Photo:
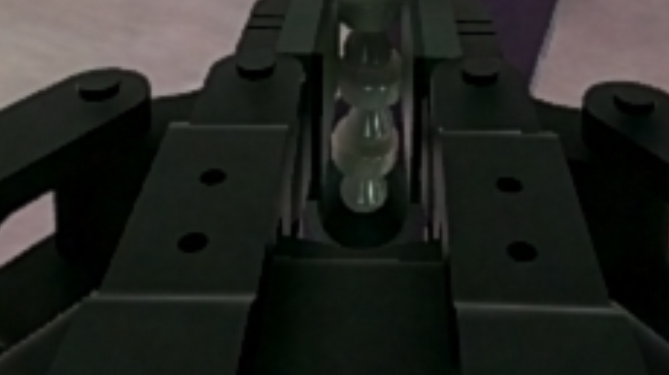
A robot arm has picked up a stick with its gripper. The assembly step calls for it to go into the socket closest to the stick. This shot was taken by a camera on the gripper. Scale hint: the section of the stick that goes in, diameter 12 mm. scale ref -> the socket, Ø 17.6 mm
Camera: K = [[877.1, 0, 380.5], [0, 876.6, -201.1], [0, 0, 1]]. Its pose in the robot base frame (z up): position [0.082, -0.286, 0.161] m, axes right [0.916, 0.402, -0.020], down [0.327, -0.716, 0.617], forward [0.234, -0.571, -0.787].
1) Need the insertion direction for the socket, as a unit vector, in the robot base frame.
[0.38, -0.92, 0.00]
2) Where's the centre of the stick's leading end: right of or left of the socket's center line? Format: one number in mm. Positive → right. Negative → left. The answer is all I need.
0
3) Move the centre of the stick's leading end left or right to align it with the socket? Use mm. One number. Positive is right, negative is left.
0
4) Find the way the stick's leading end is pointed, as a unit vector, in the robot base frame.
[0.37, -0.89, 0.25]
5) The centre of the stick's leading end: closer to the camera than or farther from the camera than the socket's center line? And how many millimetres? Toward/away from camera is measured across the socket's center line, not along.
0 mm
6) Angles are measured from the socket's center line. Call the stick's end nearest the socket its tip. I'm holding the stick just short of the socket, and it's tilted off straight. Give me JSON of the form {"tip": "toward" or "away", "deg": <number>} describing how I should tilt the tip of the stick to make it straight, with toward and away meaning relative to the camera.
{"tip": "away", "deg": 14}
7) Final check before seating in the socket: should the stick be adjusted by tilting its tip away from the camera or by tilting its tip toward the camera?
It should be adjusted by tilting its tip 14° away from the camera.
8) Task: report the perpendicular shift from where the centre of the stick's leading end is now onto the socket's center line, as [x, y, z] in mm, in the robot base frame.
[-0.2, -0.1, -0.2]
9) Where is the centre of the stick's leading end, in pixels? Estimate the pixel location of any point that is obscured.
(363, 197)
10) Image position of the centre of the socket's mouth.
(362, 204)
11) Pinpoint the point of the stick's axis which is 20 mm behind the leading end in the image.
(365, 116)
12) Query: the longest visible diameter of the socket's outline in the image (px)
91
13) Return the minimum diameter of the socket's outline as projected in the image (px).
89
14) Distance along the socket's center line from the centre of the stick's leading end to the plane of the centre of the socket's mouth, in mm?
3 mm
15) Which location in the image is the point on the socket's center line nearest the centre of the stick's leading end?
(362, 196)
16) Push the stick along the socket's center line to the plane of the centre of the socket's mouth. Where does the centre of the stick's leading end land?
(363, 205)
